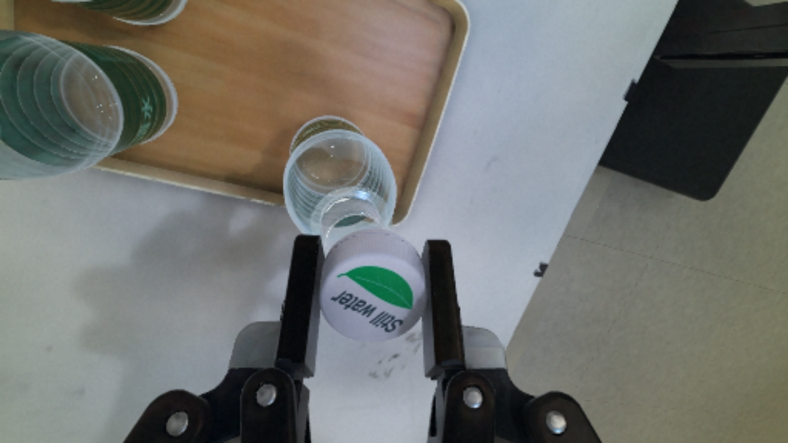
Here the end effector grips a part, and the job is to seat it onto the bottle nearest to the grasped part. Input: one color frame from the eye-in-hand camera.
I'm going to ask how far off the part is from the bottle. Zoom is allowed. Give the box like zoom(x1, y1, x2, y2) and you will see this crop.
zoom(270, 160, 450, 340)
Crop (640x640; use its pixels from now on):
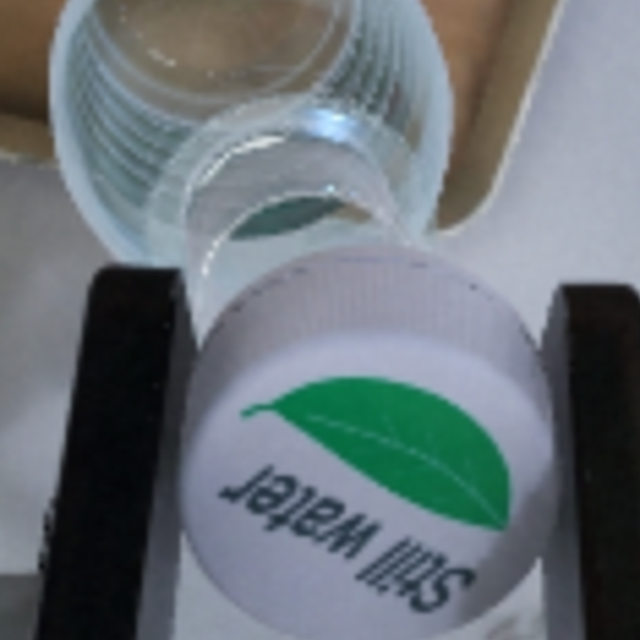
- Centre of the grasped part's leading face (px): [369, 403]
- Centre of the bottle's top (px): [309, 293]
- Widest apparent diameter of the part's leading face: 355 px
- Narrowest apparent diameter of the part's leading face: 303 px
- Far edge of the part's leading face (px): [412, 542]
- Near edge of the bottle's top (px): [275, 186]
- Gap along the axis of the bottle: 23 mm
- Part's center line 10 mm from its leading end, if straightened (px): [388, 460]
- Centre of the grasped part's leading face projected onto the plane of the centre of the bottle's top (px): [334, 299]
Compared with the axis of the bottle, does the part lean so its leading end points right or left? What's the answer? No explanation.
Right
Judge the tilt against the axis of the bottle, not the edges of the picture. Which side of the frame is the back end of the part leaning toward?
Left
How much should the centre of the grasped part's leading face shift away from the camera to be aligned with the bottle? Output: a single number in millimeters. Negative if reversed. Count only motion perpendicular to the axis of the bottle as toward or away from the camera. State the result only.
-2
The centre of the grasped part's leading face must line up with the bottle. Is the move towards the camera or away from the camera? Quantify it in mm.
2 mm towards
